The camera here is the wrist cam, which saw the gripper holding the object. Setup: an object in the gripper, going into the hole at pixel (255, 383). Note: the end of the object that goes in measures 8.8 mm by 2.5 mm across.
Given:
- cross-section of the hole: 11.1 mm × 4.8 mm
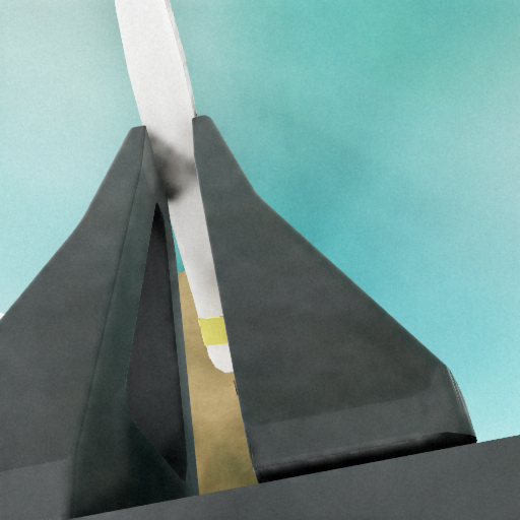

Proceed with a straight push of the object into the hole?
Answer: No. Tilt the object's tail end 3.4° to the near side, pivoting on its leading end. Turn it 6.0° counterclockwise, as seen from its tail end. Shift the object 5.3 mm right and 5.3 mm to the near side. Then slide it straight in.

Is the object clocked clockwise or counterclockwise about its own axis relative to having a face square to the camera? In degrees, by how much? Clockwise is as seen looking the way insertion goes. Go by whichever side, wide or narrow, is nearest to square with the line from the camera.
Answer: clockwise, 12.0°

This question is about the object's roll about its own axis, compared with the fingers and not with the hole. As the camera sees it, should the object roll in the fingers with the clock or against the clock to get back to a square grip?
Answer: against the clock

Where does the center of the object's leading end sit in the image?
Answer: (229, 369)

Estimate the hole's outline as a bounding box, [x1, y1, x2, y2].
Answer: [232, 372, 278, 395]

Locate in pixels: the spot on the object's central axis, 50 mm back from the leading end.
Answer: (187, 202)

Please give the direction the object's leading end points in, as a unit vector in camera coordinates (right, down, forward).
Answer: [0.14, 0.79, 0.60]

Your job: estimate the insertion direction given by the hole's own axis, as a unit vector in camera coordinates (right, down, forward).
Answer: [0.15, 0.75, 0.65]

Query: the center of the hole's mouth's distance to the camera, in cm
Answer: 15.6 cm

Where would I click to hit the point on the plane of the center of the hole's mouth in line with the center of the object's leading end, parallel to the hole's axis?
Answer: (230, 373)
